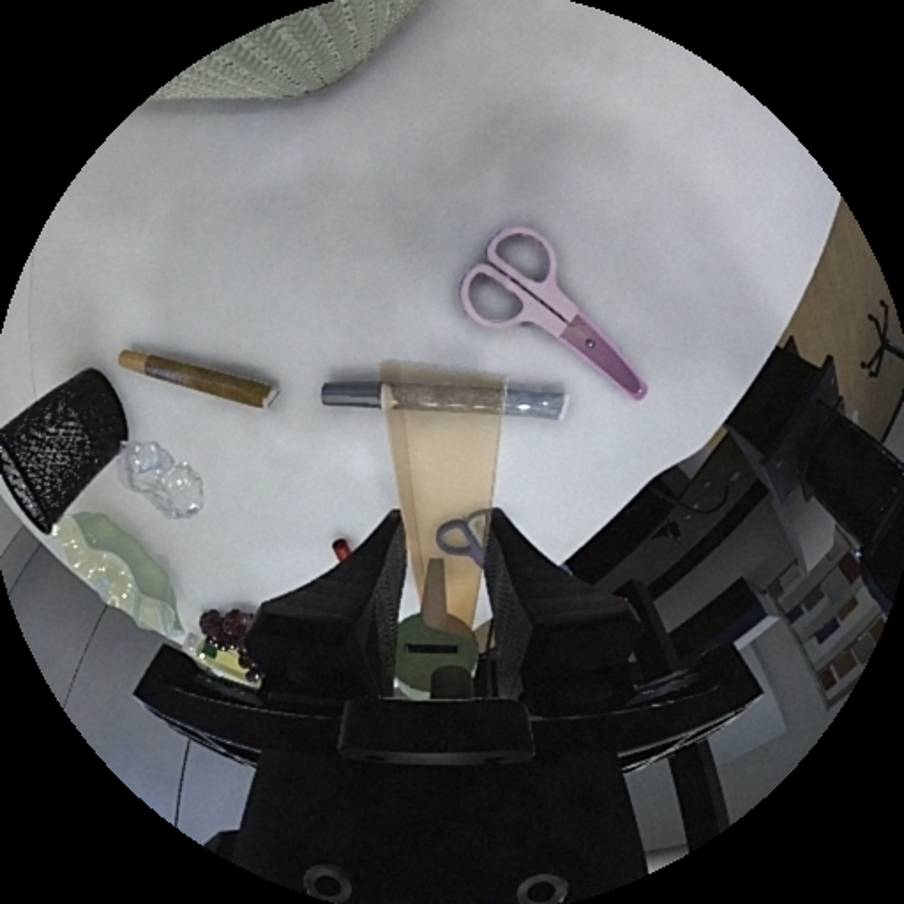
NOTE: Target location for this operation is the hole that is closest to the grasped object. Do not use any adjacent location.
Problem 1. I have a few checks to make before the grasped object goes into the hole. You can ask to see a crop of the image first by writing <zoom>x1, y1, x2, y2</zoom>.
<zoom>360, 520, 540, 700</zoom>
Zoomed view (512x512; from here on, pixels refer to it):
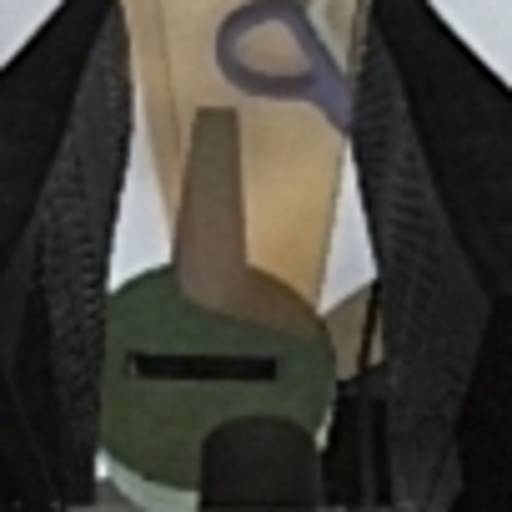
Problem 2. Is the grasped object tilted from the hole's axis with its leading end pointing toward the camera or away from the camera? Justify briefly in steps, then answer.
Leading end at (248, 316)
50 mm back along its center line: (244, 222)
If it were straight, that would be at (247, 189)
The difference has a component of 31.8 px toward the camera
At about 5.09 px/mm, that's 31.8 / 5.09 = 6.2 mm
Its back end leans asin(6.2 / 50) = 7° that way, so its leading end points away from the camera
Answer: Away
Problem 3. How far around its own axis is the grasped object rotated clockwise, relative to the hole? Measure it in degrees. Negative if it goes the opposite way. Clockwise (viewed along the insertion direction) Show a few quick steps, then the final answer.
Across its leading end, its midline runs from (183, 295) to (313, 335)
Matched to the hole, that would run from (179, 314) to (316, 316)
So it's rolled about 18° clockwise
Answer: 18
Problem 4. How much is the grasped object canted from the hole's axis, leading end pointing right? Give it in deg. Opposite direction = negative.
1
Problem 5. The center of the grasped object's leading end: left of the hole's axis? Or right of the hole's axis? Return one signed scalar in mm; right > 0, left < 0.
10.2
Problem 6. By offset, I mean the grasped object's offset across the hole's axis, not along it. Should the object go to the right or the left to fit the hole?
It should go to the left.
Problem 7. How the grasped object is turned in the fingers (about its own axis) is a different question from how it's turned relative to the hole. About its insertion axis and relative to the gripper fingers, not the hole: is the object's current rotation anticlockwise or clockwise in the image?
clockwise
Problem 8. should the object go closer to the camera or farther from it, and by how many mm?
closer to the camera, 3.4 mm
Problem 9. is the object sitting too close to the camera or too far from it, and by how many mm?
too far from the camera, 3.4 mm
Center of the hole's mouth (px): (203, 368)
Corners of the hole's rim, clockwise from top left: (131, 353), (276, 357), (276, 381), (129, 376)
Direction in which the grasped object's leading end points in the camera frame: [0.00, 0.76, 0.64]
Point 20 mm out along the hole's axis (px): (199, 333)
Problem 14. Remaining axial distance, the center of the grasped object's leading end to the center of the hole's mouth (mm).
Can't tell exactly from this far: about 16 to 39 mm. A closer look would settle it.
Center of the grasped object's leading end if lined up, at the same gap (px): (199, 332)
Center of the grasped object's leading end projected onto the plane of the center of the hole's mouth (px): (248, 352)
